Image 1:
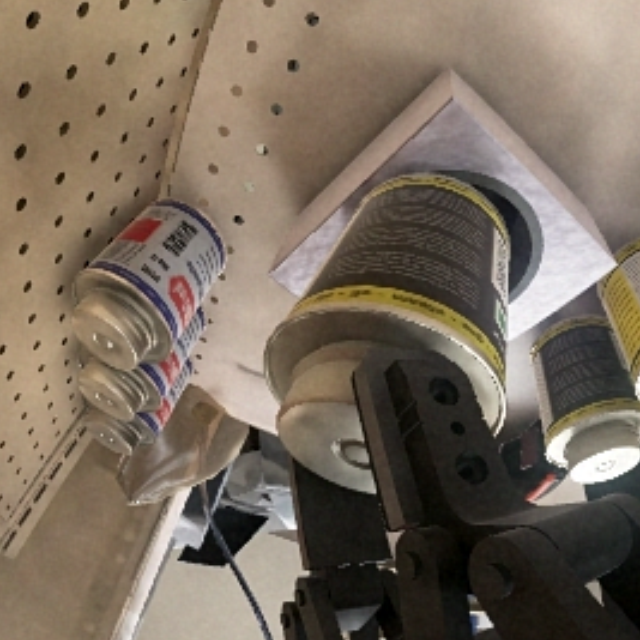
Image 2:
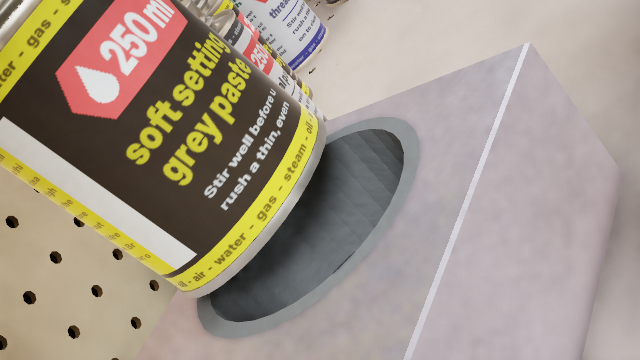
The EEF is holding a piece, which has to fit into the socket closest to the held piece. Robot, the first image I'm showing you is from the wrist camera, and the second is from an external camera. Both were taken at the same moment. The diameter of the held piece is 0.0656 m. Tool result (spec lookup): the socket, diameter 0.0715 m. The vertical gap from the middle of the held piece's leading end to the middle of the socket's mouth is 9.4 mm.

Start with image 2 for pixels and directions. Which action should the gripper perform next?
Swing the piece's tail end 7.0° toward the top of the picture and 4.7° to the near side, pivoting on its leading end. Shift the piece 7.2 mm toward the top of the picture and 12.0 mm to the near side. Then push it straight in.
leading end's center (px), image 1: (428,248)
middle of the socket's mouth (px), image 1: (449,255)
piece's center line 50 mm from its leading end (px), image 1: (402,330)
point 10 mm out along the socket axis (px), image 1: (450,269)
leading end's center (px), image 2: (252,204)
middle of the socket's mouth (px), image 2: (302,219)
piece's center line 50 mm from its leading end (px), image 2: (112,98)
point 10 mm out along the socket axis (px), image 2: (279,196)
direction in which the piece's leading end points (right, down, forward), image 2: [0.74, 0.59, 0.33]
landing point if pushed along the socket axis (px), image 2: (272,224)
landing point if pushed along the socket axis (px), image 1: (428,235)
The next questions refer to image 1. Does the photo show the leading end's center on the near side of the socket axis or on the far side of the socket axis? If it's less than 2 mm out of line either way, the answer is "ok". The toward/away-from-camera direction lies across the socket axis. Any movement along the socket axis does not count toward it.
near side
